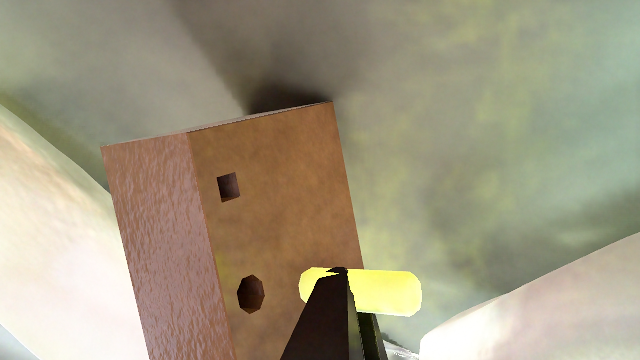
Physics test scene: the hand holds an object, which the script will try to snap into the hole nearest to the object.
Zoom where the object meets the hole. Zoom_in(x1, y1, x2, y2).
zoom_in(210, 120, 450, 360)
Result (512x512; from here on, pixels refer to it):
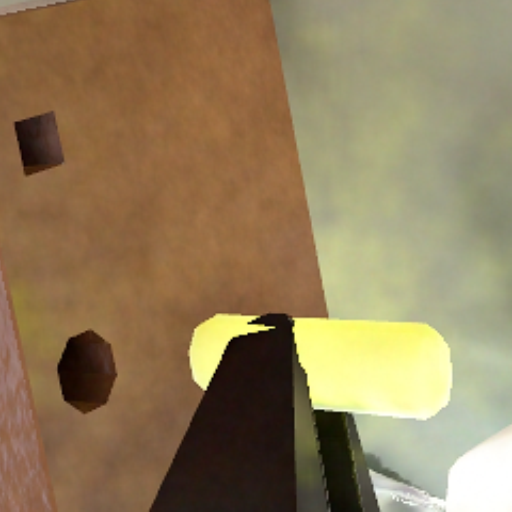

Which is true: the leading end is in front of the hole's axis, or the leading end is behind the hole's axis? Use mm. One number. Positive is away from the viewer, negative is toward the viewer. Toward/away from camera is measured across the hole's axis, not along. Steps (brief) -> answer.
Leading end at (205, 355), hole at (87, 371)
Gap along the axis ≈ 17.2 mm
Pushed straight in, it lands at (93, 349)
Its miss has a component of 4.0 px away from the viewer
Scale that way ≈ 6.35 px/mm
Offset = 4.0 / 6.35 = 0.6 mm
Answer: 0.6

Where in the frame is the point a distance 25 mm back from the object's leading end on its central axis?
(400, 368)

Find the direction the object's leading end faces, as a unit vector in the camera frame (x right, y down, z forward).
[-0.76, 0.05, 0.65]

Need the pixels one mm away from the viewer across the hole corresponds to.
6.4

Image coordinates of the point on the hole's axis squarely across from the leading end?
(200, 379)

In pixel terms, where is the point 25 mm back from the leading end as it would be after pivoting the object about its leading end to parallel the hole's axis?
(400, 366)
